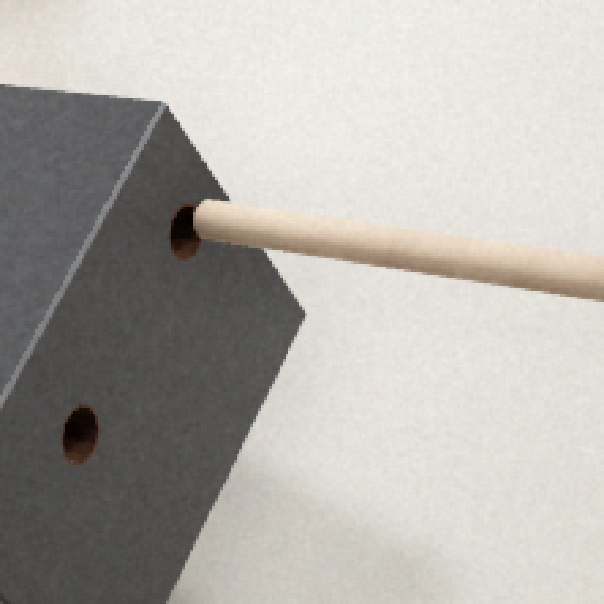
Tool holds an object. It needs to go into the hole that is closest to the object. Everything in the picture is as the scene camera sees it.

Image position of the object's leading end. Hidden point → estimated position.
[202, 218]

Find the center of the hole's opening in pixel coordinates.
[186, 232]

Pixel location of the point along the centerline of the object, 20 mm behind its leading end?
[370, 245]

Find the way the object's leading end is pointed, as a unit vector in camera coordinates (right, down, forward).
[-0.76, -0.08, 0.64]

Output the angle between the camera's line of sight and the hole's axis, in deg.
55

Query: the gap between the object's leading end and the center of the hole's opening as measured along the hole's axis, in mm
2.8

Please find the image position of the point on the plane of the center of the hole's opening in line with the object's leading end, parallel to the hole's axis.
[180, 215]

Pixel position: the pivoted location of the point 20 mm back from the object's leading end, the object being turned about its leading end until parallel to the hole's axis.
[370, 242]

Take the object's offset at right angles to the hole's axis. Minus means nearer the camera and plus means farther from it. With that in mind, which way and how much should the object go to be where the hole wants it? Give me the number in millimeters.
+1.5 mm

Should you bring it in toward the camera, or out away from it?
Out away from it
